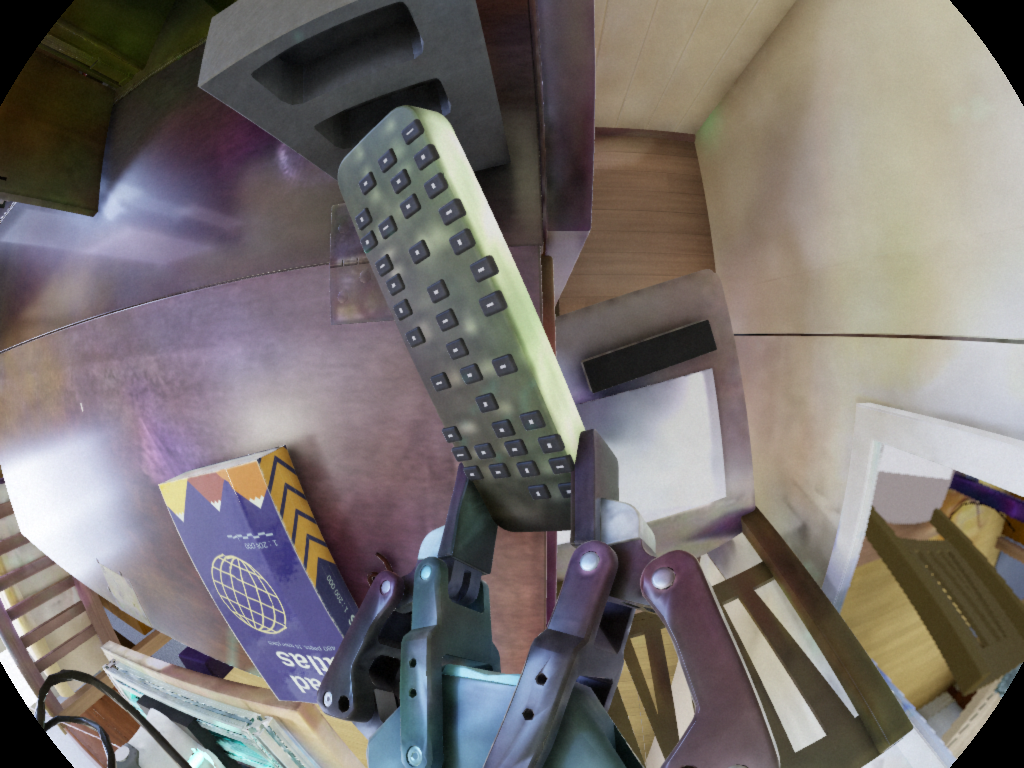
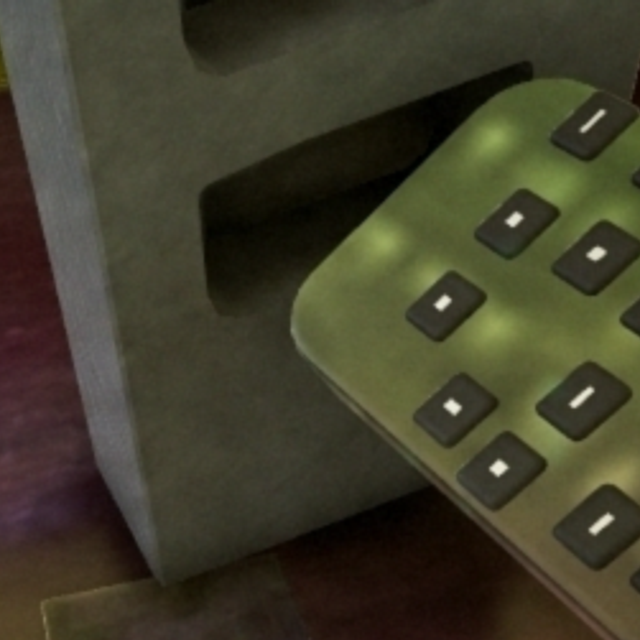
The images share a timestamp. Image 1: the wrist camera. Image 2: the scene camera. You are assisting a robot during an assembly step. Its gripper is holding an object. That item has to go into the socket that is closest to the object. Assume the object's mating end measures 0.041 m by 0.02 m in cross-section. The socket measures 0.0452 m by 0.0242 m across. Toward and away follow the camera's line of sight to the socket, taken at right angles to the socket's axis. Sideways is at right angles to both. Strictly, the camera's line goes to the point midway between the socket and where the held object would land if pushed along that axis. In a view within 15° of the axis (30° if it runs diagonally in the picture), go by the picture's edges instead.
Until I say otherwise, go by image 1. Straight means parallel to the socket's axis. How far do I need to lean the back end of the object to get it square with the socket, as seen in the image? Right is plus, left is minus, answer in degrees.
-12°
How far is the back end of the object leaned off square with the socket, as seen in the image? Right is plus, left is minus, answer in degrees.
12°
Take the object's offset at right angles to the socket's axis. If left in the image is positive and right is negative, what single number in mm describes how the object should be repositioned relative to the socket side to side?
-0.8 mm
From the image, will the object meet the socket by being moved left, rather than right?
No
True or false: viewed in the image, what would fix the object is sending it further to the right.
True
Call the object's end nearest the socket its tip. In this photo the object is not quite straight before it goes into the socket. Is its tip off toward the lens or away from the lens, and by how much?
Toward the lens, 3°
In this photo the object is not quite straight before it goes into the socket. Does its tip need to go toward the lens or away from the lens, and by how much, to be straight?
Away from the lens, 3°
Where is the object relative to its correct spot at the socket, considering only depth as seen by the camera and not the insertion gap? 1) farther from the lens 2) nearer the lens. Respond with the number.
2
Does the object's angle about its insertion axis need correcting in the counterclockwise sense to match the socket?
No.
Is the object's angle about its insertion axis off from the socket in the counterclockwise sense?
Yes.
